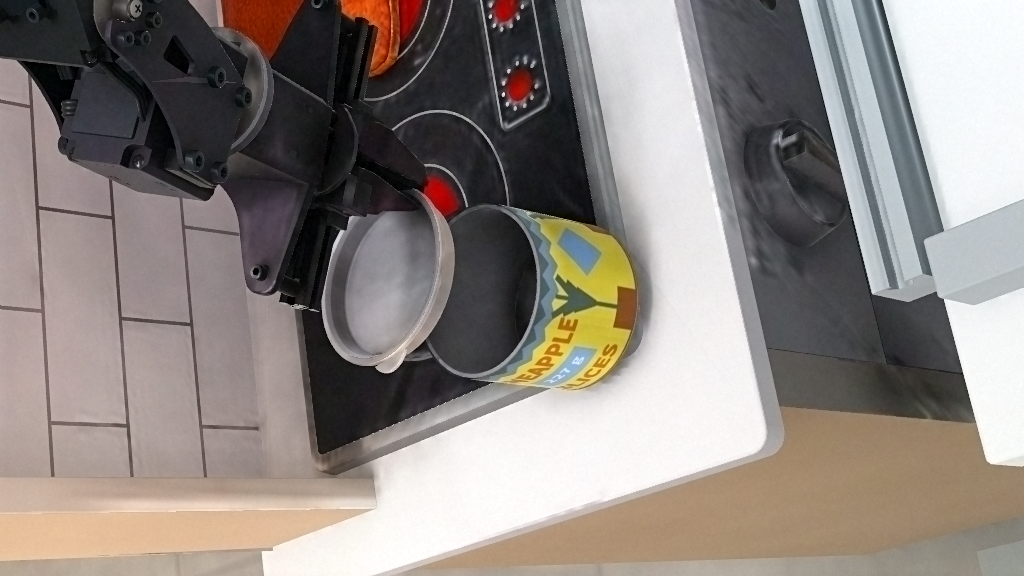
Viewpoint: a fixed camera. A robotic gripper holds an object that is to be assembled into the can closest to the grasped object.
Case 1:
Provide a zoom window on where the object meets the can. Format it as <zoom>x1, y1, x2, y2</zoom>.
<zoom>290, 120, 590, 420</zoom>
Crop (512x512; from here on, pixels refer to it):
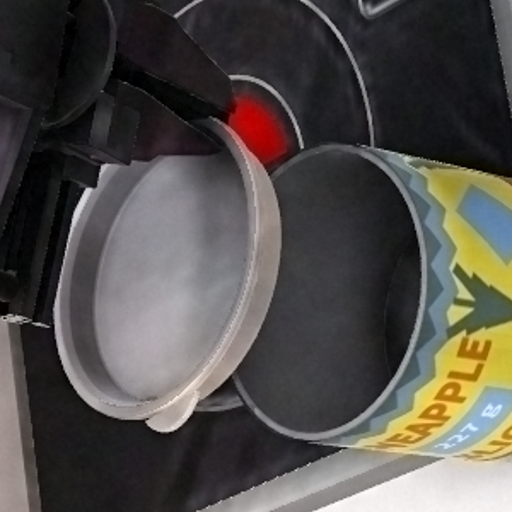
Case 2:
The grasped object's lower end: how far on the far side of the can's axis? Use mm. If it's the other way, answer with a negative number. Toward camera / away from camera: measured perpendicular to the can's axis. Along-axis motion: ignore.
17.4
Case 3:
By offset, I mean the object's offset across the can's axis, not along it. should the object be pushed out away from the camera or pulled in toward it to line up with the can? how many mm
pulled in toward the camera, 17.4 mm
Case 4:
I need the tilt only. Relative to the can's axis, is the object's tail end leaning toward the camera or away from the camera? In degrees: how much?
away, 3 deg
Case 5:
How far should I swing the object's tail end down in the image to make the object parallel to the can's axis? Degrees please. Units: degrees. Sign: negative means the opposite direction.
6
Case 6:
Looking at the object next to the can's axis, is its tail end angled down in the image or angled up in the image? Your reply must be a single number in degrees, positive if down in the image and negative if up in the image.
-6
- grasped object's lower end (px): (187, 274)
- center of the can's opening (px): (318, 291)
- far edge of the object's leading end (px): (105, 261)
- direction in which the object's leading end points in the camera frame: [0.71, 0.23, 0.66]
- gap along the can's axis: 21.2 mm
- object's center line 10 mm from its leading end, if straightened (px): (150, 268)
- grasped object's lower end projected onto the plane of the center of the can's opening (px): (262, 286)
